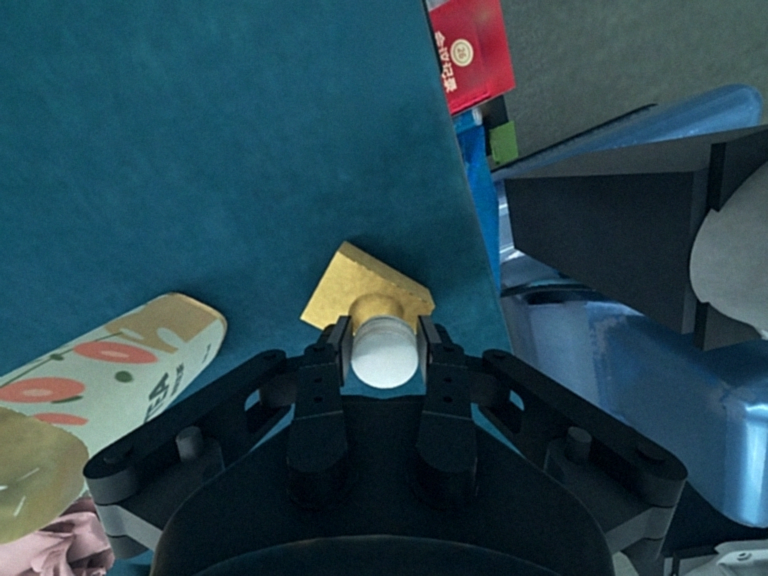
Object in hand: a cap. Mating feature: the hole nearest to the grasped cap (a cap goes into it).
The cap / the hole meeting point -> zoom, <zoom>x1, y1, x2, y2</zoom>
<zoom>340, 270, 470, 400</zoom>
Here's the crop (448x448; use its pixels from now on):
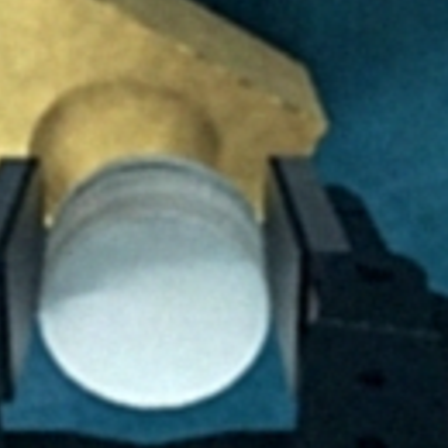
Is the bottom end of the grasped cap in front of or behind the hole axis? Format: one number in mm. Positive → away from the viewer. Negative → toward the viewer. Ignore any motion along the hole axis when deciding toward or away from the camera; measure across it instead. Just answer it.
-1.9
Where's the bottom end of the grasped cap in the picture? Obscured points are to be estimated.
(154, 251)
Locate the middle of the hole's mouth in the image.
(124, 165)
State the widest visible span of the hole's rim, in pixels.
197 px
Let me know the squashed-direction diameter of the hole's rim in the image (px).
175 px
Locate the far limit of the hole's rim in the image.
(121, 250)
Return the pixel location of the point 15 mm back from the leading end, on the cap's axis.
(154, 303)
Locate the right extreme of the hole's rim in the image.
(223, 169)
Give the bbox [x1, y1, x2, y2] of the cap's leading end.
[45, 153, 264, 341]
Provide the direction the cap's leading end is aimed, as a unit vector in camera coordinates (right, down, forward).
[0.00, -0.36, 0.93]
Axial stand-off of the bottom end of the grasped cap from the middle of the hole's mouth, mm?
35.3 mm
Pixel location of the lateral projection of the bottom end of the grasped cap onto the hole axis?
(117, 259)
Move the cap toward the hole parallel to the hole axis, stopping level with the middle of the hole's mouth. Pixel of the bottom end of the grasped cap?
(155, 158)
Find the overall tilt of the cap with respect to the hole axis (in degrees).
0°
